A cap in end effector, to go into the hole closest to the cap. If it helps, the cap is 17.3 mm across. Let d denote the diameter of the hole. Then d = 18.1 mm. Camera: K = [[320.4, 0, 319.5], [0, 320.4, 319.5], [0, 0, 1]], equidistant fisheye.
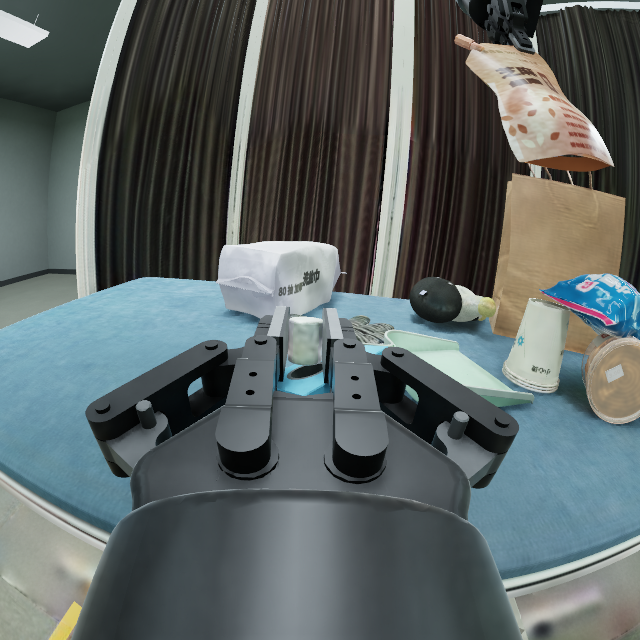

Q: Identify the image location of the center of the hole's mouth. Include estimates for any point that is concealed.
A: (307, 370)
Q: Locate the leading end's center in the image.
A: (304, 360)
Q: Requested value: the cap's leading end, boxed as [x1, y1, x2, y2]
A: [287, 356, 321, 366]
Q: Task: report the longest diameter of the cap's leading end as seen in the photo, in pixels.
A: 34 px
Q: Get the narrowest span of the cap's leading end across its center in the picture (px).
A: 10 px
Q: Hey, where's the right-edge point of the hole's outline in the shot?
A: (324, 365)
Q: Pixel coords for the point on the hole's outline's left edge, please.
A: (290, 375)
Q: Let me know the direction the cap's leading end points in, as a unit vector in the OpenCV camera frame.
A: [-0.05, 0.99, 0.16]
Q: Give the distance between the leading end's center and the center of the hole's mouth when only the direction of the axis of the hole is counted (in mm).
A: 6 mm
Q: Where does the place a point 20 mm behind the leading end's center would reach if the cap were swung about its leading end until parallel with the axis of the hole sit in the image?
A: (293, 323)
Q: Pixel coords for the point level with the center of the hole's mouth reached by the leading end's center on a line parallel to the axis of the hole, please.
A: (307, 370)
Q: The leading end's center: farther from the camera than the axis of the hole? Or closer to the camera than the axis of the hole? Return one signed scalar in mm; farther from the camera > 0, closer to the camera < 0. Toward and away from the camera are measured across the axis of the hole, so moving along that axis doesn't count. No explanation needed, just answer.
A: -1
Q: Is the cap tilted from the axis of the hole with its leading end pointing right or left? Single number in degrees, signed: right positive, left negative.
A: -18
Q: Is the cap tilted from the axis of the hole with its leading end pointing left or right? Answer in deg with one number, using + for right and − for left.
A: -18
